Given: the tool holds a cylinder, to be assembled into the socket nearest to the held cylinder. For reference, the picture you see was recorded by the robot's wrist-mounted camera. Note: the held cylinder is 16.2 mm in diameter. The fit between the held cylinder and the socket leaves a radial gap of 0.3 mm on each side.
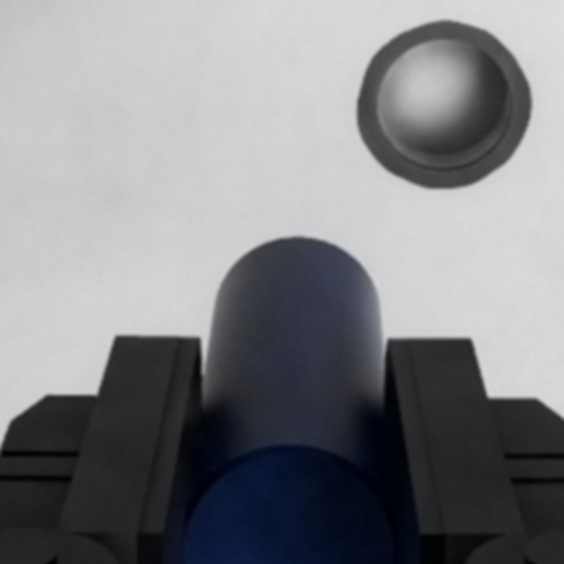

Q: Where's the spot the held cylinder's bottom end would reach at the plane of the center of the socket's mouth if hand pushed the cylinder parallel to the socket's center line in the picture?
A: x=305, y=154
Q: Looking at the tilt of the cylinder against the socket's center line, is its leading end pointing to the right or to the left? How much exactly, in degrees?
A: 0°
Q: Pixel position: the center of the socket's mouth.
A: x=444, y=105
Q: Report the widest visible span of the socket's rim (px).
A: 135 px
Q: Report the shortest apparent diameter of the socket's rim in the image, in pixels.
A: 130 px
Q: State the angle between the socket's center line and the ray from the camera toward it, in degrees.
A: 14°
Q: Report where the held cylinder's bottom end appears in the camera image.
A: x=297, y=315
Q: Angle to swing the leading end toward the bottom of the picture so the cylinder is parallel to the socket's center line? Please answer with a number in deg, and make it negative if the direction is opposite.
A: 0
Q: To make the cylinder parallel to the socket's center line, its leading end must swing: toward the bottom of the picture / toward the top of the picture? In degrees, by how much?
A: 0°
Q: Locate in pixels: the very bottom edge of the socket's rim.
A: x=444, y=171
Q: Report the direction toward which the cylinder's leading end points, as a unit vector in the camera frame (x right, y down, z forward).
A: [-0.03, -0.19, 0.98]
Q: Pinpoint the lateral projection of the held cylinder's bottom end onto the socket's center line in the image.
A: x=480, y=251
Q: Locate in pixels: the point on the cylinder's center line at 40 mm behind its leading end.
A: x=290, y=497
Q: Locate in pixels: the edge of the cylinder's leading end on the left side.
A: x=213, y=316
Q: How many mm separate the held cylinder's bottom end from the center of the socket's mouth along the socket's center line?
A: Can't tell exactly when looking along the axis: probably 43 to 69 mm. A look from the side would help.
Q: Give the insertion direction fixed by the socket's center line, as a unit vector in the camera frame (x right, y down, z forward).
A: [-0.03, -0.18, 0.98]
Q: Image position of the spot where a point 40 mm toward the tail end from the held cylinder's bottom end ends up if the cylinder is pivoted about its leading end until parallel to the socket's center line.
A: x=288, y=494
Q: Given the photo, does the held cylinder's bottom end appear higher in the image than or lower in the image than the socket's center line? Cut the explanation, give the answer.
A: Lower
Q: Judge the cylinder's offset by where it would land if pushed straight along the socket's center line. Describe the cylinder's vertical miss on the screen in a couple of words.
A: Too far down
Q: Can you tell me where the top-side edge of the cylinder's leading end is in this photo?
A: x=296, y=235
